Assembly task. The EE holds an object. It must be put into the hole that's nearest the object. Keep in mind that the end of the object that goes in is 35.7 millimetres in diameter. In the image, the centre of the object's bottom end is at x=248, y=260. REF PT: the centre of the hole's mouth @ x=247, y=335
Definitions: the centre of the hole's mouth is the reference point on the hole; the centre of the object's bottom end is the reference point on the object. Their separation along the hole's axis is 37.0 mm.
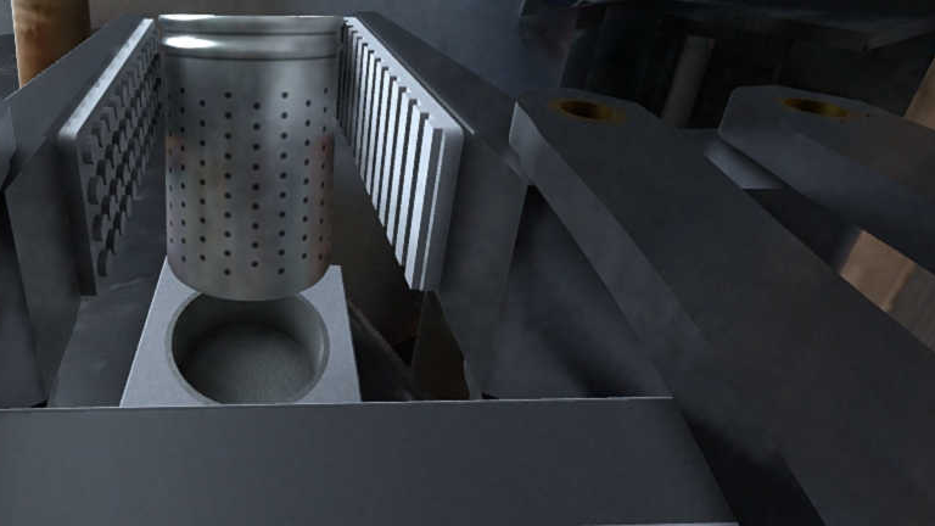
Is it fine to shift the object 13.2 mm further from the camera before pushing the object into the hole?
No. Tilt the object's back end 14° nearer to the camera, pivoting on its leading end. Then make that move, and push it straight in.
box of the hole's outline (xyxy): [171, 281, 323, 407]
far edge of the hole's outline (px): x=248, y=281
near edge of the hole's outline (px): x=245, y=407
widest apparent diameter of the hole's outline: 152 px
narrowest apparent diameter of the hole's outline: 126 px
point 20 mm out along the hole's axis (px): x=248, y=278
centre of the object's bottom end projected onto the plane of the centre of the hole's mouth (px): x=246, y=379
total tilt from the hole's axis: 14°
